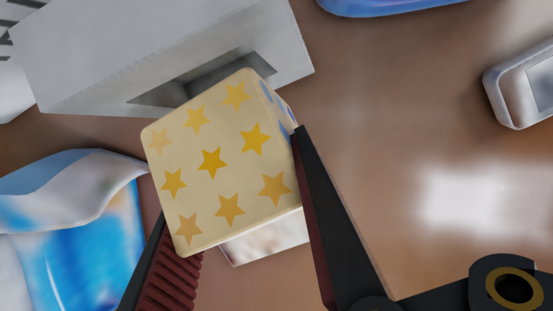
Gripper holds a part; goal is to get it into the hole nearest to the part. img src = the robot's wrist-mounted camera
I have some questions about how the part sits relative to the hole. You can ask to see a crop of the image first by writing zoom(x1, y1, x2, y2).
zoom(70, 0, 350, 280)
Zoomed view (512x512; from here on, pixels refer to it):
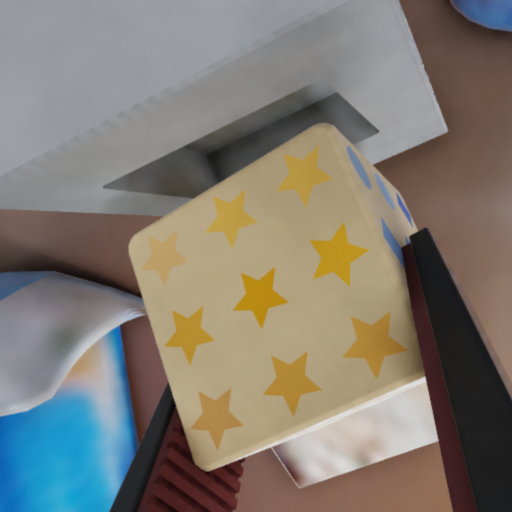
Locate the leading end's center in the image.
(280, 211)
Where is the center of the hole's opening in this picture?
(261, 155)
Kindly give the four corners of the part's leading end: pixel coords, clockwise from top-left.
(120, 239), (325, 114), (400, 190), (253, 270)
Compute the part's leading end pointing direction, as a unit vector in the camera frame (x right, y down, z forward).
[-0.39, -0.89, 0.23]
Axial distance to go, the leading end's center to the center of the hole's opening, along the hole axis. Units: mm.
15.5 mm
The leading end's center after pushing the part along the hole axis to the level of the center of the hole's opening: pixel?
(259, 157)
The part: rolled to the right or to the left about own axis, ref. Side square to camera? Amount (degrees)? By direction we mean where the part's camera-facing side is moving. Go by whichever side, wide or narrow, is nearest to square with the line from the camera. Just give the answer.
Left, 22°
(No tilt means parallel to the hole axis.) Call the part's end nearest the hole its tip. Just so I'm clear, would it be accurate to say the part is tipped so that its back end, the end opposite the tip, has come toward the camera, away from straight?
Yes
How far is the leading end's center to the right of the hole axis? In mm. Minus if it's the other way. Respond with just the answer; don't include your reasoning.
-0.6
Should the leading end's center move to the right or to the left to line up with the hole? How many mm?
Right, 0.6 mm
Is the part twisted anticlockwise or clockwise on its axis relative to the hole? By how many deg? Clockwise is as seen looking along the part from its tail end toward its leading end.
Anticlockwise, 1°
